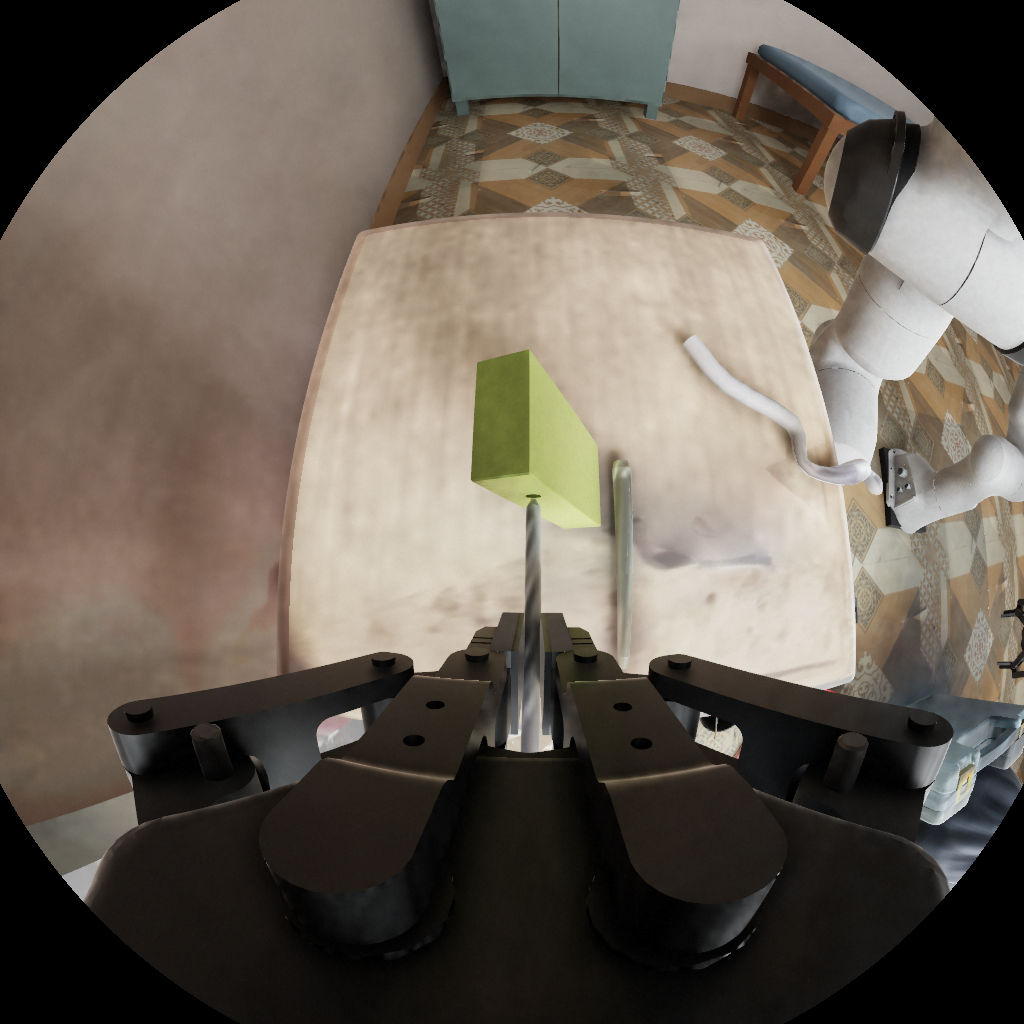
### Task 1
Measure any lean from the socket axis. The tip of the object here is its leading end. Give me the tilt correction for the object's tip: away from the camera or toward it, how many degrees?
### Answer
Toward the camera, 14.6°
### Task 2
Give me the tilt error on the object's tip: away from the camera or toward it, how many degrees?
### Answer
Away from the camera, 14.6°
